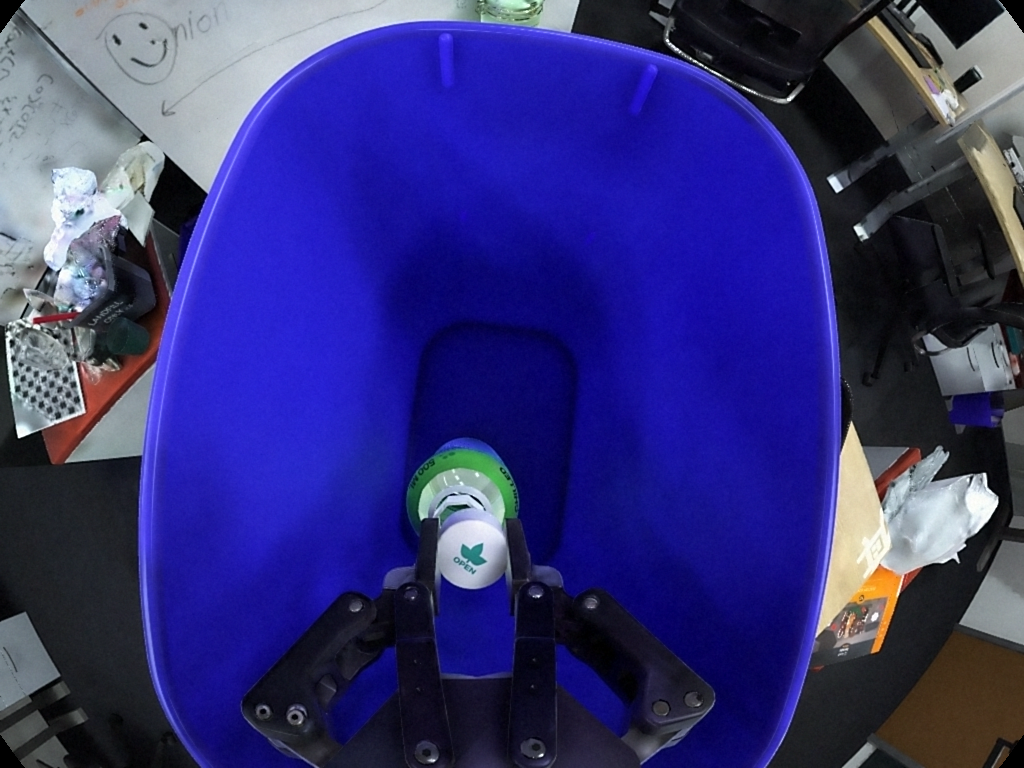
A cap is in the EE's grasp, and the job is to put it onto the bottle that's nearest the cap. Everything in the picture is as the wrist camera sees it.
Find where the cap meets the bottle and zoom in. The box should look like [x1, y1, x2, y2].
[410, 470, 550, 610]
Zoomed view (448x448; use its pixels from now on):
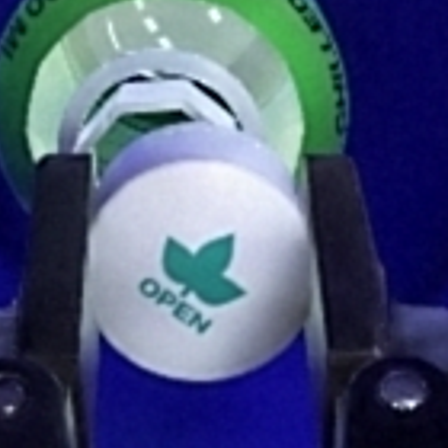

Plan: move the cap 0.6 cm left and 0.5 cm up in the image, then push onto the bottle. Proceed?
Yes. It's already straight, so go ahead.

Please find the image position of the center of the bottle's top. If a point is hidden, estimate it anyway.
[157, 181]

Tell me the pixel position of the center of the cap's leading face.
[198, 226]

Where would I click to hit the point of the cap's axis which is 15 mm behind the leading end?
[199, 259]

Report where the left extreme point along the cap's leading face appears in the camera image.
[88, 225]

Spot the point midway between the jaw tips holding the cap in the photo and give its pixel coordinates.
[198, 203]

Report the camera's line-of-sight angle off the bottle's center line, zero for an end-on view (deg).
14

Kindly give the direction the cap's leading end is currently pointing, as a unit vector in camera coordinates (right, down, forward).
[-0.10, 0.07, 0.99]

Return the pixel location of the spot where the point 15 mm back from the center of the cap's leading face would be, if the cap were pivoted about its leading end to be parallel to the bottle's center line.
[197, 257]

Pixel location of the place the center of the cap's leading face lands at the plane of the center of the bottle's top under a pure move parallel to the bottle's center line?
[198, 216]

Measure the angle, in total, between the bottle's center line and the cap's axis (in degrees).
1
